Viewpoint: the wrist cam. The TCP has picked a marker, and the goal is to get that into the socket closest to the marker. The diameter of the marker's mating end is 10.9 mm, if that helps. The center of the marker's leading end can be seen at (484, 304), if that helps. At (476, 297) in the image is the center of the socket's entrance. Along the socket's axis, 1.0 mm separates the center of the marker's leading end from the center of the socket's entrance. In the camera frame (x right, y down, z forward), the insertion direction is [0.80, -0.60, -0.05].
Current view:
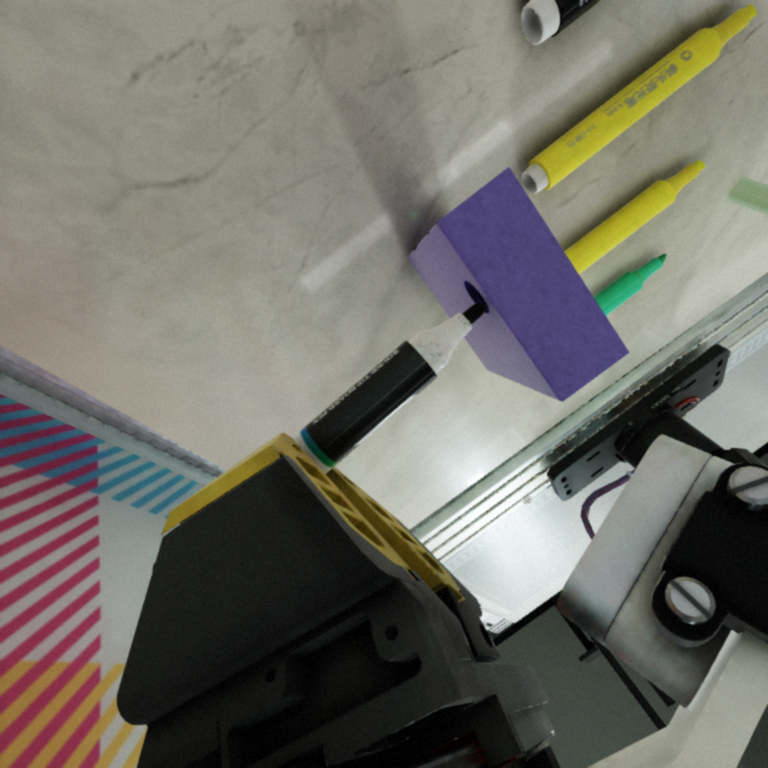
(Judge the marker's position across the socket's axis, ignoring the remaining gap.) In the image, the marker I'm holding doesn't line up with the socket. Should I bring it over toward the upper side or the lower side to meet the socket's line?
upper

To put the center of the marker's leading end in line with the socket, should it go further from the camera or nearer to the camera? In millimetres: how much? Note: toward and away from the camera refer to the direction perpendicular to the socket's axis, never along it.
6.9 mm further

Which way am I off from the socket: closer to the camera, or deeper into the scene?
Closer to the camera.

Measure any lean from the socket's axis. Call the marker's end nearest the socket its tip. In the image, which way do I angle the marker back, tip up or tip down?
Tip down

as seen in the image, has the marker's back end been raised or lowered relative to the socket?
it's been lowered.
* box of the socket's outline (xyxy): [464, 280, 489, 313]
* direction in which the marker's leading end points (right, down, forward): [0.76, -0.65, -0.03]
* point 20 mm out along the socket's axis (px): (427, 334)
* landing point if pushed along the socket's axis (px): (486, 302)
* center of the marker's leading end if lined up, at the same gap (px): (474, 299)
